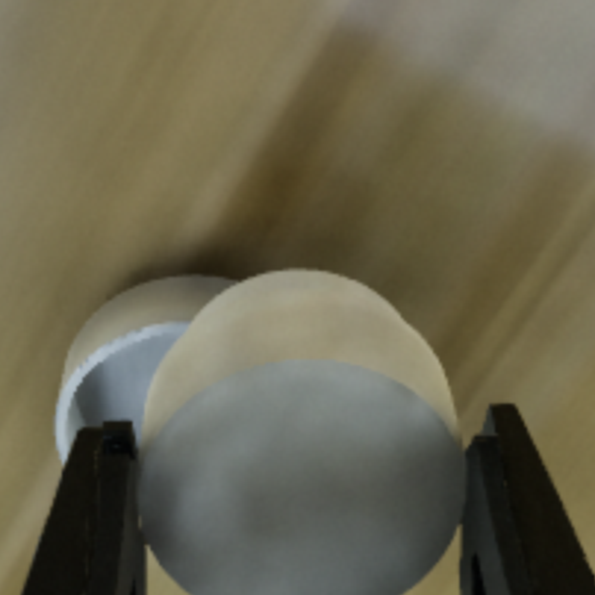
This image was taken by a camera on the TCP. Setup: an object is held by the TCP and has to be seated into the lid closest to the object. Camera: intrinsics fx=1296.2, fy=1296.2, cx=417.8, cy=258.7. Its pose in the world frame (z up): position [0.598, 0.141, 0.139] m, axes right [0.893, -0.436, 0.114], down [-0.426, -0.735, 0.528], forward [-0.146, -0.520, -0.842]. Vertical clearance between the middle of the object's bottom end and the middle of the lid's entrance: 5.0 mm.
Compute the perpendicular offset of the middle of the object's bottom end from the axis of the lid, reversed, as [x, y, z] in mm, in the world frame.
[-16.8, -4.1, 0.0]

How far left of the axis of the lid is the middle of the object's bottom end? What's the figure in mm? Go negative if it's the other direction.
-12.5

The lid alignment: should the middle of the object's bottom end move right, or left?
Left

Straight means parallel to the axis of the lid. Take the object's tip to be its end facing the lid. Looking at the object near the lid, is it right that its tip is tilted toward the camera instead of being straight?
No

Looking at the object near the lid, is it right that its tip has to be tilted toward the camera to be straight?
Yes

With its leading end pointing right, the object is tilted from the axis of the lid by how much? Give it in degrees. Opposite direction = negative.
+1

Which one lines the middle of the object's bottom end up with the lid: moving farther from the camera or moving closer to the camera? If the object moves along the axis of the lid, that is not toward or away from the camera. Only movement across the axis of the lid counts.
Farther

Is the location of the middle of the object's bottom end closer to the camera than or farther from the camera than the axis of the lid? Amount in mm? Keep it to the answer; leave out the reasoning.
Closer, 12.0 mm

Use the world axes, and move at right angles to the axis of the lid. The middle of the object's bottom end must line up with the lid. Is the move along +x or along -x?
-x

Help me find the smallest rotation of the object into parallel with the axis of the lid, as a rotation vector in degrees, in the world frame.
[6, -2, 0]

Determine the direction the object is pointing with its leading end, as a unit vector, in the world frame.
[-0.04, -0.10, -0.99]
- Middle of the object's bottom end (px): (297, 379)
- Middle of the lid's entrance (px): (193, 433)
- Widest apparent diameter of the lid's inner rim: 253 px
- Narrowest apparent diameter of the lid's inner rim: 193 px
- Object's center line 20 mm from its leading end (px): (303, 479)
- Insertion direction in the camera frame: [-0.11, -0.53, 0.84]
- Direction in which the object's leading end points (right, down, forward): [-0.11, -0.43, 0.89]
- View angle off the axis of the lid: 39°
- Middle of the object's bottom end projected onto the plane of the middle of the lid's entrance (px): (296, 354)
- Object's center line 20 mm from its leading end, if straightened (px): (304, 495)
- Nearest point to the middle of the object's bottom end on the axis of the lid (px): (192, 460)
